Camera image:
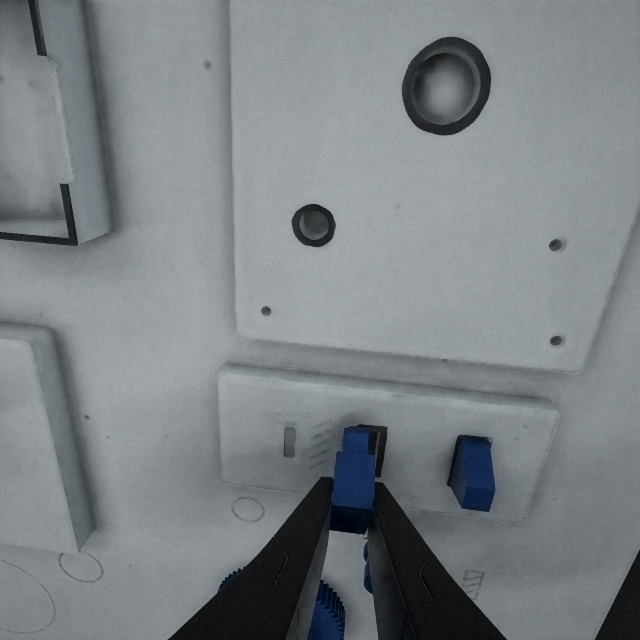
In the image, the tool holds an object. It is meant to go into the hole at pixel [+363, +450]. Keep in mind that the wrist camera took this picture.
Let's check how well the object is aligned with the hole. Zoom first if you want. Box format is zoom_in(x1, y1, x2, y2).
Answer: zoom_in(250, 350, 490, 590)
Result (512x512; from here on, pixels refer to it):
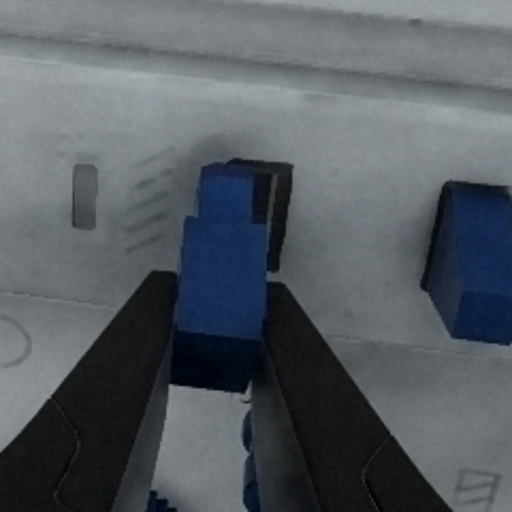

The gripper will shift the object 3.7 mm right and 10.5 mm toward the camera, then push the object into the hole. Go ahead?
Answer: Not yet. That move goes the wrong way. Tilt the object's tail end 23° toward the camera, pivoting on its leading end. Move the object 3.7 mm right and 10.5 mm away from the camera. Then guide it straight in.

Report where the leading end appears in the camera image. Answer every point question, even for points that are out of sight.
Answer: (221, 190)

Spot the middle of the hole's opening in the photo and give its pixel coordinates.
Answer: (243, 214)

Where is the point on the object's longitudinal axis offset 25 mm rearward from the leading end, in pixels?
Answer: (213, 349)

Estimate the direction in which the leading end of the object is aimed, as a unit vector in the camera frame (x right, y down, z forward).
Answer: [0.10, -0.72, 0.68]

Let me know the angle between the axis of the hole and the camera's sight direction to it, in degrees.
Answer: 40°

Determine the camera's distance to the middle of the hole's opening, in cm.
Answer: 17.1 cm

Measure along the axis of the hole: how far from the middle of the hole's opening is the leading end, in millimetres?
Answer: 7.0 mm

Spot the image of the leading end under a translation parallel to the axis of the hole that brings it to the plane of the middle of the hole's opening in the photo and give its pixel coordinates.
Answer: (223, 162)
